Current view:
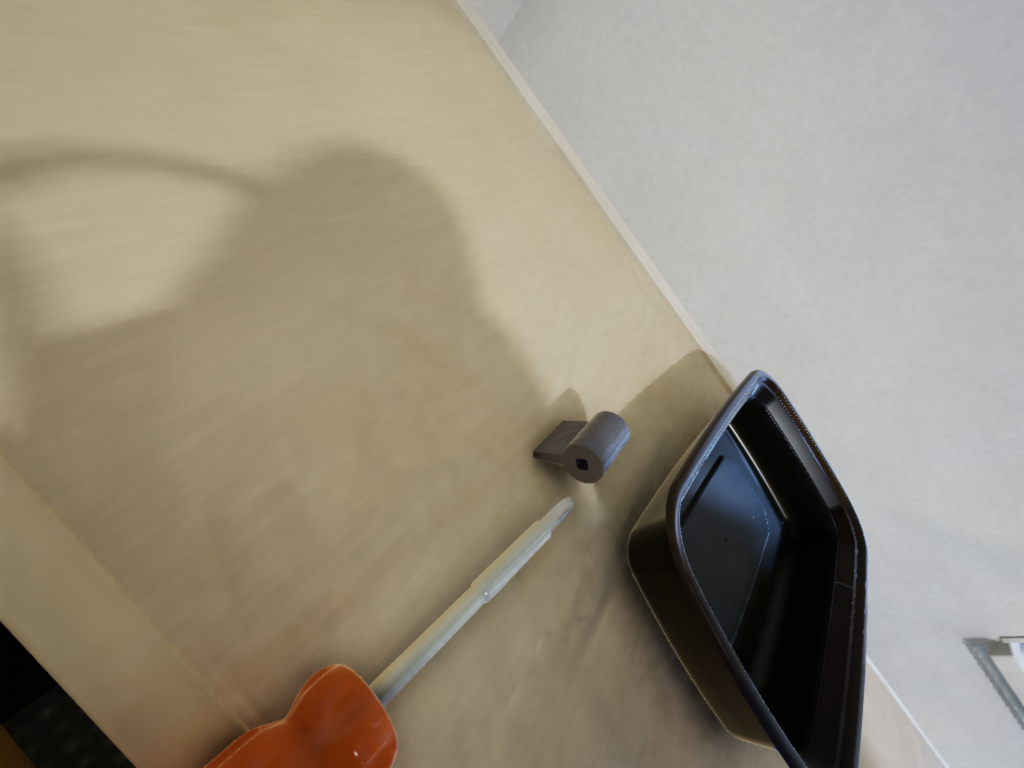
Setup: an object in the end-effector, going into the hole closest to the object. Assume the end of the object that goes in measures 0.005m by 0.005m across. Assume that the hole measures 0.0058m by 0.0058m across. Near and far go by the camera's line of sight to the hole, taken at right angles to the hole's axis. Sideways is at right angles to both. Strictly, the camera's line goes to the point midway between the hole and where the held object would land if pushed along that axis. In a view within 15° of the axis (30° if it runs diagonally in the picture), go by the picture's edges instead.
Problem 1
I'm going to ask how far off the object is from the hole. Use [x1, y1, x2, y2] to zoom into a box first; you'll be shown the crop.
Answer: [530, 450, 640, 560]
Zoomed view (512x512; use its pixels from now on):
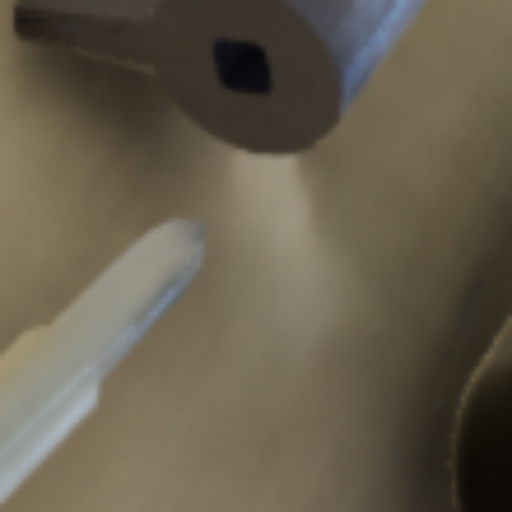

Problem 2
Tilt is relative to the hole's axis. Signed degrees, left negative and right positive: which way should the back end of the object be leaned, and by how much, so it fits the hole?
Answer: +6°

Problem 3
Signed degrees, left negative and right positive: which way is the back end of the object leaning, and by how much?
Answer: -6°

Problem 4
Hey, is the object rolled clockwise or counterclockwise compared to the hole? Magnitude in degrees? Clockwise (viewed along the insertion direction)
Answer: Hard to tell from this view: probably between 19° clockwise and 10° counterclockwise. I'd look again from closer, or from another side.
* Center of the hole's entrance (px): (242, 67)
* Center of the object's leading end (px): (201, 226)
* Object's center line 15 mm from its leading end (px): (106, 322)
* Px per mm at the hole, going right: 10.9
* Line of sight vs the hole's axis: 44°
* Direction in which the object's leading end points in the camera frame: [0.62, -0.35, 0.71]
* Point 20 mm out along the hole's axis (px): (143, 191)
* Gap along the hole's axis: 18 mm
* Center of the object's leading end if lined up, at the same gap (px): (152, 180)
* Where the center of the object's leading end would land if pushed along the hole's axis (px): (288, 109)
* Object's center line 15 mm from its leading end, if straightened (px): (120, 335)
